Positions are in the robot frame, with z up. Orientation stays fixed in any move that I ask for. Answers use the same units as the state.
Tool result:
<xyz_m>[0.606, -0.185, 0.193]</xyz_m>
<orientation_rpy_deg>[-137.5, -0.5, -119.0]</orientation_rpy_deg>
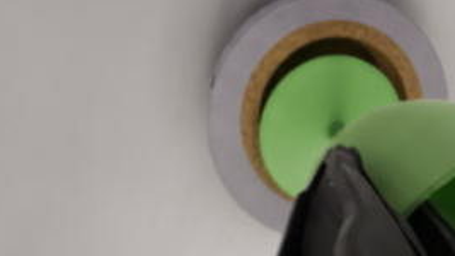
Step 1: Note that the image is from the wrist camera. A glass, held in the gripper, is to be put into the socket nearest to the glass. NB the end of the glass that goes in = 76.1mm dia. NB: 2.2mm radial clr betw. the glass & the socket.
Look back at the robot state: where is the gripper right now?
[0.606, -0.185, 0.193]
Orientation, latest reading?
[-137.5, -0.5, -119.0]
